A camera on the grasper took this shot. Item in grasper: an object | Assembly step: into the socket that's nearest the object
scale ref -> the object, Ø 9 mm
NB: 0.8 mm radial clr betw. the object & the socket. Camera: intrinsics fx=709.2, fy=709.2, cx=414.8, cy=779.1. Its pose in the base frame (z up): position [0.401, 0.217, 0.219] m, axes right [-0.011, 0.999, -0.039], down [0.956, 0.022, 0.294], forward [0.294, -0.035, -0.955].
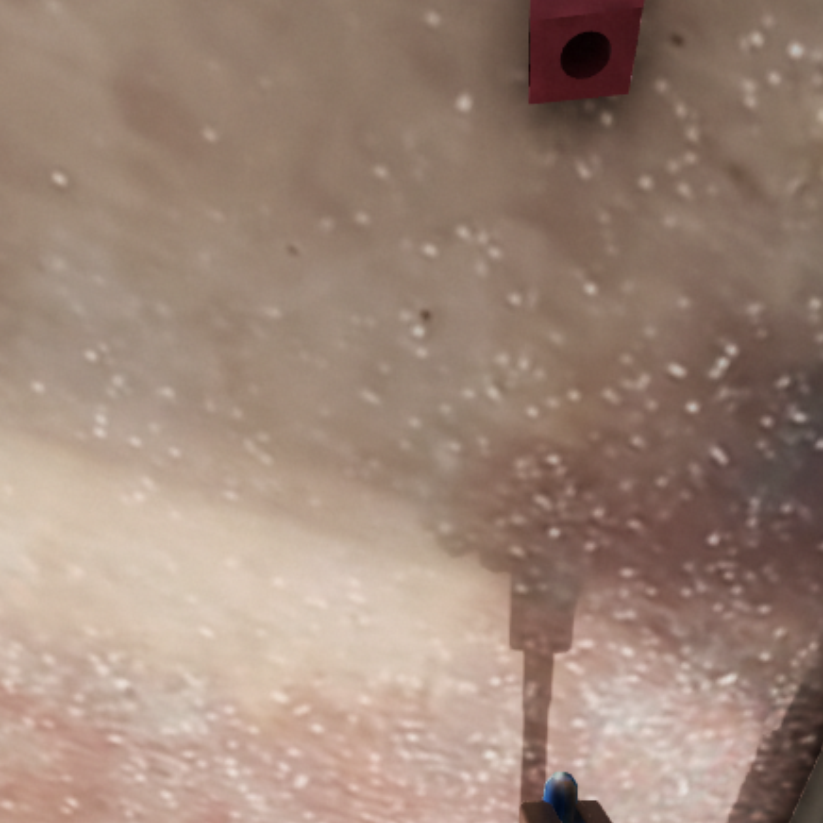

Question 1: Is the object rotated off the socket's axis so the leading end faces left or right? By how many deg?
right, 3°
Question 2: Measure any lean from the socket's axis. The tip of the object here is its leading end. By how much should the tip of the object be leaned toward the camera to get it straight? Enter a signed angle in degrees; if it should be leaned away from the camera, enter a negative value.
-25°
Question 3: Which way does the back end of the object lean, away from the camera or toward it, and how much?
Away from the camera, 25 degrees.
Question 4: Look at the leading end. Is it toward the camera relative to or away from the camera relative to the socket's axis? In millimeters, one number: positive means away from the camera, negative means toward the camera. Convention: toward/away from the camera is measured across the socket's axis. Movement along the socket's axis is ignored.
0
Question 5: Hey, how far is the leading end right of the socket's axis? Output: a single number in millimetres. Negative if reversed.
0
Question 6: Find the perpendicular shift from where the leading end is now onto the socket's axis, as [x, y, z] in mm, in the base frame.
[0.0, 0.1, 0.0]
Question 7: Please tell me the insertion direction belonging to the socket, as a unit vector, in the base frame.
[-0.97, 0.00, -0.24]
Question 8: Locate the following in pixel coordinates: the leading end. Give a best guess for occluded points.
(562, 776)
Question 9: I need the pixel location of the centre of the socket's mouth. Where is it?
(585, 55)
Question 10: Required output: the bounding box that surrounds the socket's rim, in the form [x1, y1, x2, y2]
[560, 30, 611, 79]
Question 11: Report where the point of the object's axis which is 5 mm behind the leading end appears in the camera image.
(560, 795)
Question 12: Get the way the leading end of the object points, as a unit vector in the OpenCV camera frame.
[-0.02, -0.88, -0.48]
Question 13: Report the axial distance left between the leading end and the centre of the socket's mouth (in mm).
156 mm
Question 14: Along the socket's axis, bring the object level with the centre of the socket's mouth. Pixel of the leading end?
(585, 55)
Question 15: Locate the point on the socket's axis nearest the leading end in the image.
(562, 776)
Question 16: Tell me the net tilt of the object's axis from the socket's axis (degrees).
26°
